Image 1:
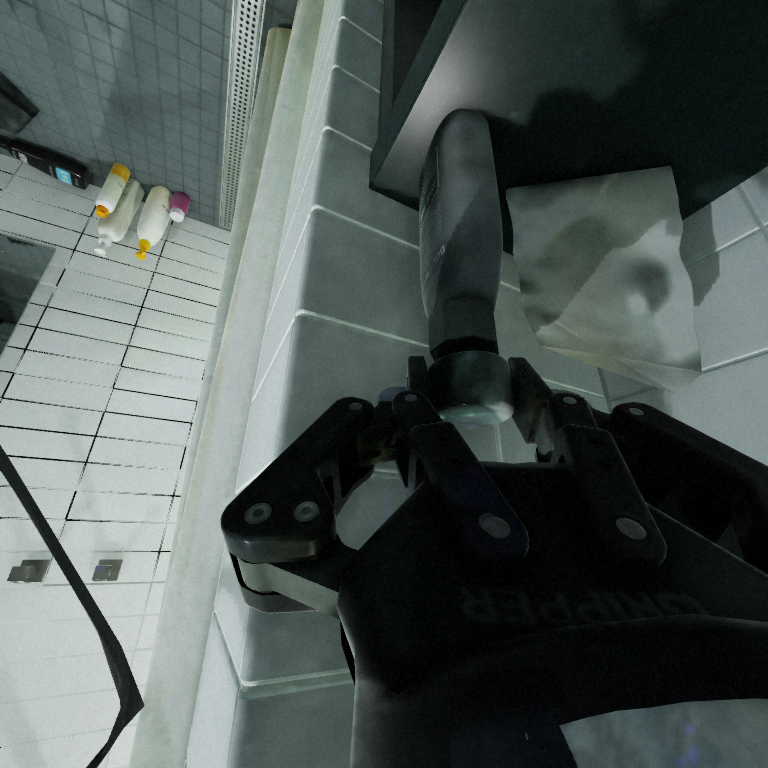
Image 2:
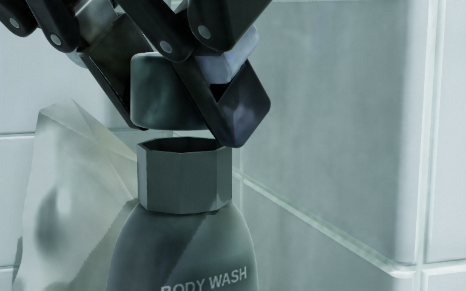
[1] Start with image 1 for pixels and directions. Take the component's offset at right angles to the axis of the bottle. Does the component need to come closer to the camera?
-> Yes.
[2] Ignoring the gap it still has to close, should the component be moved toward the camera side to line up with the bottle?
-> Yes
